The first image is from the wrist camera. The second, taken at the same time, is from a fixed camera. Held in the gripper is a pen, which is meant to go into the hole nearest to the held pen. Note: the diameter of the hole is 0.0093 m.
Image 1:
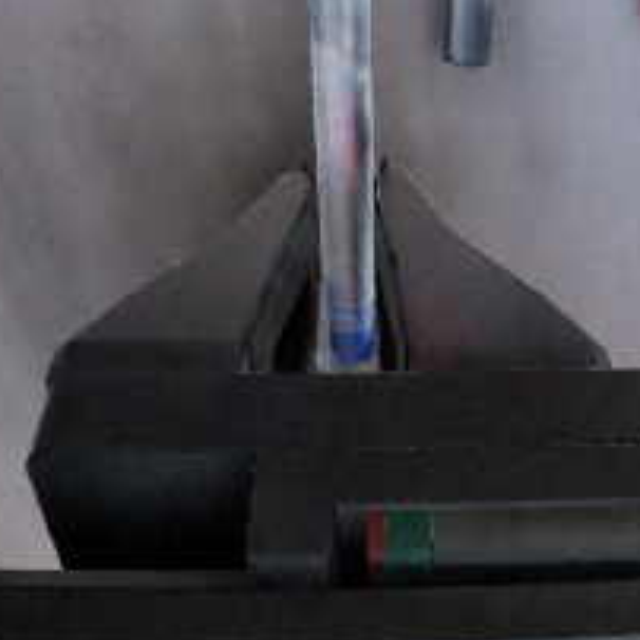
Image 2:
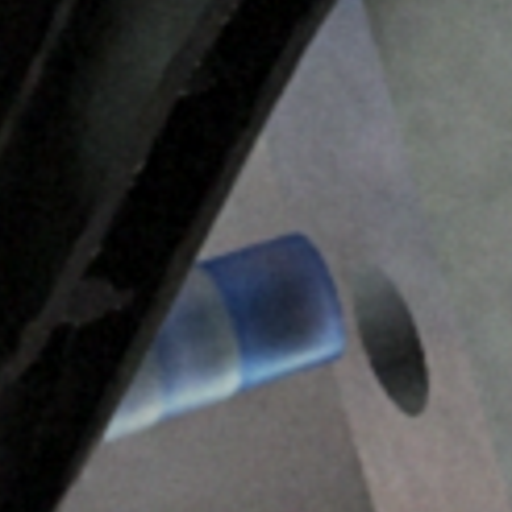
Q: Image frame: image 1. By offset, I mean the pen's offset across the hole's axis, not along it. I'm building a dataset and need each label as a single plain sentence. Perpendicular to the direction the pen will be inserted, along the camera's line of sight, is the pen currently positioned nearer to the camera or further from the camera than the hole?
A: It is positioned nearer to the camera.

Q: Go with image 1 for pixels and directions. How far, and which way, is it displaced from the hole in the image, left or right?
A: 2 mm right

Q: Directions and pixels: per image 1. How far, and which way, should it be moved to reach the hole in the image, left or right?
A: 2 mm left

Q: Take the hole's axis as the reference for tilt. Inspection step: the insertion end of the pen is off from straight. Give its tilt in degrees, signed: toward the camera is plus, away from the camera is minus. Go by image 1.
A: -2°

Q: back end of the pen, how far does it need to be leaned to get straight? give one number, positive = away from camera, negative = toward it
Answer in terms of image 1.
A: +2°
